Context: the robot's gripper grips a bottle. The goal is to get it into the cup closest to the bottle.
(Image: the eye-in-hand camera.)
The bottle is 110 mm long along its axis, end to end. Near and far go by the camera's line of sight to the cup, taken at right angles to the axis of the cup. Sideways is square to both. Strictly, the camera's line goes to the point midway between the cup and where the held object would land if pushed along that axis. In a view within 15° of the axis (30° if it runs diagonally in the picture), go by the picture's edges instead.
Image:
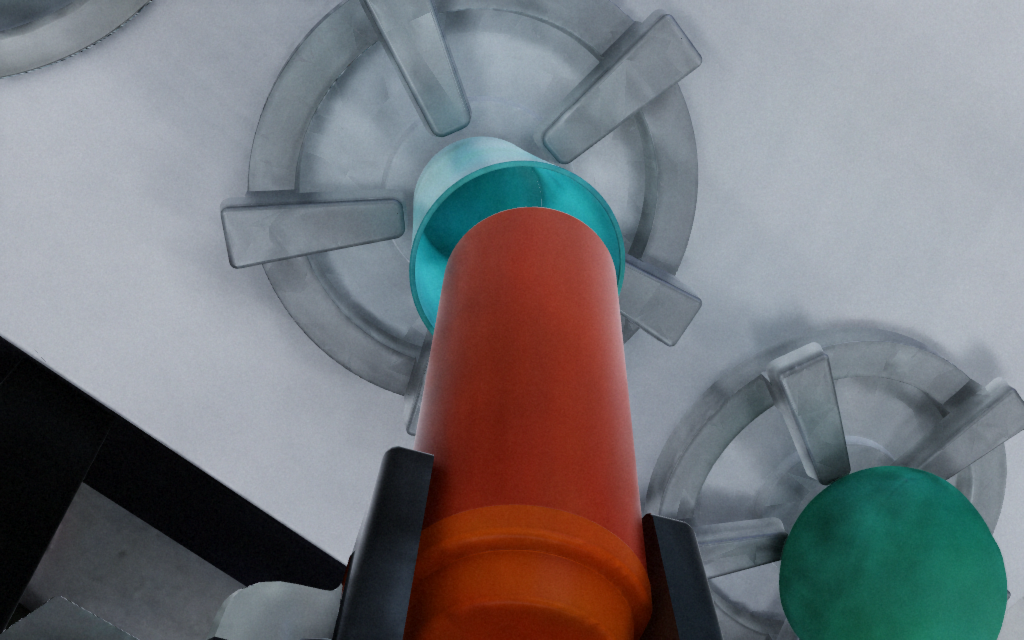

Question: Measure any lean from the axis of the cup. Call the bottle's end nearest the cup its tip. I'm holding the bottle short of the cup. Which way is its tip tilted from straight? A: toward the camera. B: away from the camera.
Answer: A
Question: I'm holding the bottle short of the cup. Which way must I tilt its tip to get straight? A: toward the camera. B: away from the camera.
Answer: B
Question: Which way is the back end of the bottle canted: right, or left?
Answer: It's canted left.
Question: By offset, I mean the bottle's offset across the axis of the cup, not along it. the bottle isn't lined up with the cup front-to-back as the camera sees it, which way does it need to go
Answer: back, away from the camera
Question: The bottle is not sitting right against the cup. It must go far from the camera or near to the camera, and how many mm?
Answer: Far from the camera, by 2.1 mm.
